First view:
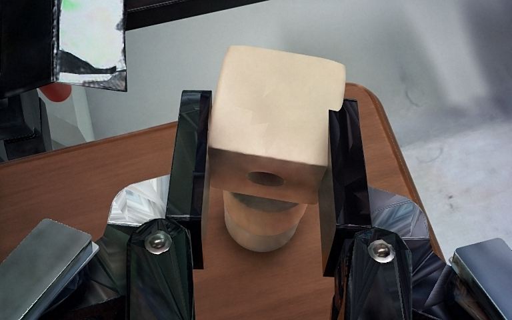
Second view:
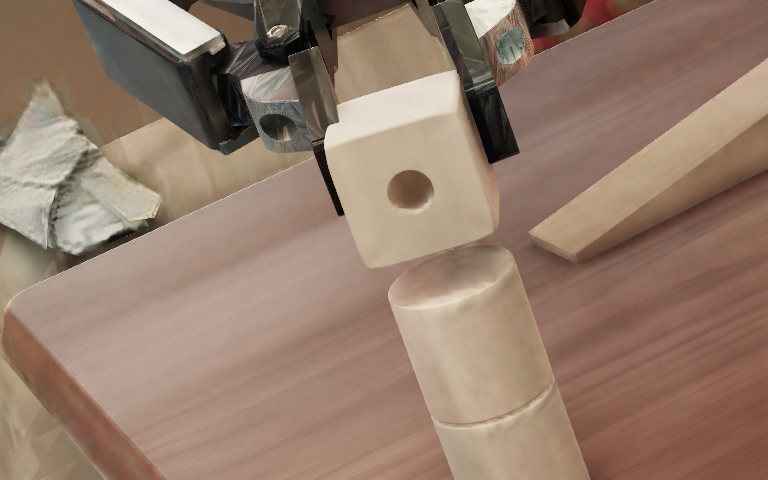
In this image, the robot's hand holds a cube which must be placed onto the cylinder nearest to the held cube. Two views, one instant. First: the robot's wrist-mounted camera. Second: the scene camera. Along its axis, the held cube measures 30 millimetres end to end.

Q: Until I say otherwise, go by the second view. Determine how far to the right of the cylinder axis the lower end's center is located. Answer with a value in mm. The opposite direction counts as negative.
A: 0
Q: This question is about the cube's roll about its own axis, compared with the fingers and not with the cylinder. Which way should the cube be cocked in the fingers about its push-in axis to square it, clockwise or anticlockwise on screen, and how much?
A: anticlockwise, 8°
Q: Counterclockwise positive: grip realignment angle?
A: +8°
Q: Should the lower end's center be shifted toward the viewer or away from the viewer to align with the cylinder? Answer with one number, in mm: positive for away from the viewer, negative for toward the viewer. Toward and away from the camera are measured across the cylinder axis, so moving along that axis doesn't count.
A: 0
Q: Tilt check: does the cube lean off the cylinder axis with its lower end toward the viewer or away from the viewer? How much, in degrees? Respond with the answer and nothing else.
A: Toward, 1 degree
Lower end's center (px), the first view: (271, 151)
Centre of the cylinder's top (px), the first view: (270, 164)
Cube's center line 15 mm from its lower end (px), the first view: (274, 128)
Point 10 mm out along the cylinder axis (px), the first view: (271, 151)
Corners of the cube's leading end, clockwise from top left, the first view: (228, 98), (330, 115), (317, 207), (208, 188)
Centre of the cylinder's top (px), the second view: (449, 275)
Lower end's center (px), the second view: (435, 231)
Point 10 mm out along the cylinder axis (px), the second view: (435, 234)
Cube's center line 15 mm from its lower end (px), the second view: (413, 169)
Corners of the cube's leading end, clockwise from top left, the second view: (373, 227), (501, 189), (500, 235), (366, 274)
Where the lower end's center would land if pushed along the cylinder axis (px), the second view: (450, 274)
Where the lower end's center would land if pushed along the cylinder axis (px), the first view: (269, 165)
